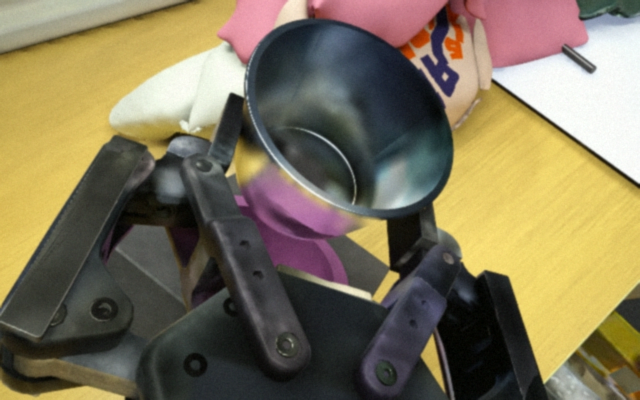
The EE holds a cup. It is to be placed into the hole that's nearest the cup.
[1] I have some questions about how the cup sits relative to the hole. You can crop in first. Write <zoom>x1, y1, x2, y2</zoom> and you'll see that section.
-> <zoom>50, 20, 430, 400</zoom>
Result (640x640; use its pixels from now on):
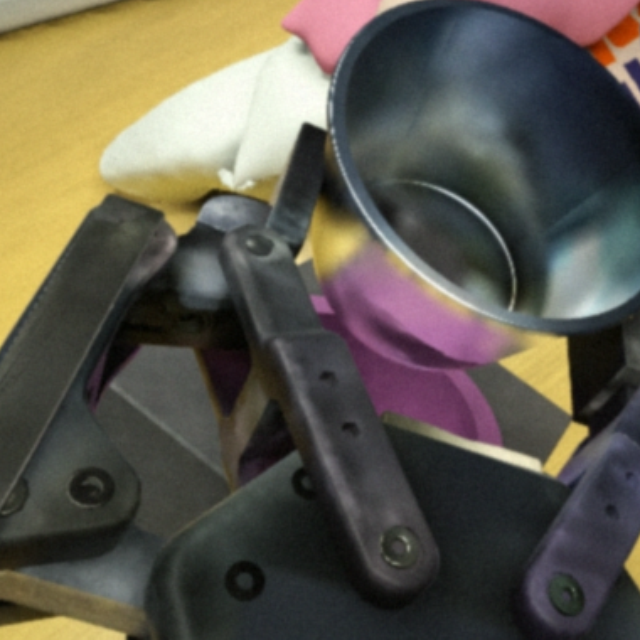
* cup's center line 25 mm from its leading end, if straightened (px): (465,186)
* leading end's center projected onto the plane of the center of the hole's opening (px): (353,389)
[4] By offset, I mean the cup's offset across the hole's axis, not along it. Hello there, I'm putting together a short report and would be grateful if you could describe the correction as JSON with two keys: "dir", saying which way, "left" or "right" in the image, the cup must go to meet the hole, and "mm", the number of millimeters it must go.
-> {"dir": "right", "mm": 4}
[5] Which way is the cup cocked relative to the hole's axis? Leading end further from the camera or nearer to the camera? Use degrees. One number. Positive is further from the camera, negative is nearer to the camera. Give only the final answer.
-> 27
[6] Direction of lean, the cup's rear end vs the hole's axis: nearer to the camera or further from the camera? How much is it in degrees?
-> nearer, 27 degrees
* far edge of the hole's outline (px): (397,336)
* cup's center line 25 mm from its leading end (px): (462,218)
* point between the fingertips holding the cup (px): (459,204)
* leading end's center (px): (420,267)
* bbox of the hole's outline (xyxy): [238, 312, 477, 501]
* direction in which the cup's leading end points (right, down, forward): [-0.42, 0.41, 0.81]
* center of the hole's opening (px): (364,397)
